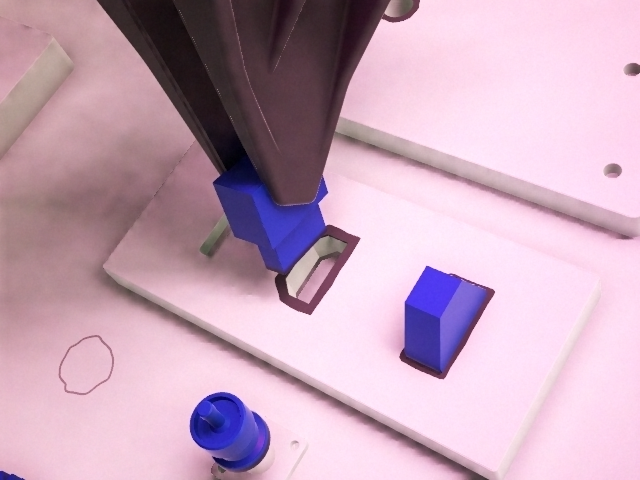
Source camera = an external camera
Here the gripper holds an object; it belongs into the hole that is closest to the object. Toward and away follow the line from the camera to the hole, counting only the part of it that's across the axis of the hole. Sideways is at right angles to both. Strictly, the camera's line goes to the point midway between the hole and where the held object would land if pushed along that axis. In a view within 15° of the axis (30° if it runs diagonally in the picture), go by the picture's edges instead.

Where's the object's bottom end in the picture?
(294, 248)
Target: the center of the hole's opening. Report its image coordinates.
(312, 265)
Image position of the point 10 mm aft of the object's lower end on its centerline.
(282, 216)
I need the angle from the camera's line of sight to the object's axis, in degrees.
51°
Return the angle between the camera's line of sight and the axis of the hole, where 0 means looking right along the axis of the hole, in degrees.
34°
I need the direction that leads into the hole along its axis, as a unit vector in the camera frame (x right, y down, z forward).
[0.28, 0.49, 0.82]
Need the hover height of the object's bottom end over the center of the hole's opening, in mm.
7.8 mm
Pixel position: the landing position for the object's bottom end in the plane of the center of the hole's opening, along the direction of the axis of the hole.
(304, 264)
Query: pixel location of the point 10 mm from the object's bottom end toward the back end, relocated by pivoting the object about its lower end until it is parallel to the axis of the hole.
(280, 227)
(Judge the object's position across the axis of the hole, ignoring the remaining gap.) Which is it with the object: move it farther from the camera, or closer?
Move it closer to the camera, 1.8 mm.
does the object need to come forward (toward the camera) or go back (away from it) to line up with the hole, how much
forward, 1.8 mm
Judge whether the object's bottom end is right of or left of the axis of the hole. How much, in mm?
left, 1.6 mm
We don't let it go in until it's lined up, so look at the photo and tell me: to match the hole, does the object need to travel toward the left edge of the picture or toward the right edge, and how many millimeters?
Toward the right edge, 1.6 mm
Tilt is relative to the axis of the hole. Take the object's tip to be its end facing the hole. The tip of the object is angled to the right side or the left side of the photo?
It is angled to the left side.
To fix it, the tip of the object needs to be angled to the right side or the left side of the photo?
It needs to be angled to the right side.
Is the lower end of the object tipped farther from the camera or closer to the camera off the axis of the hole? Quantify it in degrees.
closer, 16°
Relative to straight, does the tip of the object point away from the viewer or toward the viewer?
toward
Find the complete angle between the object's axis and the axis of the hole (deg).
18°
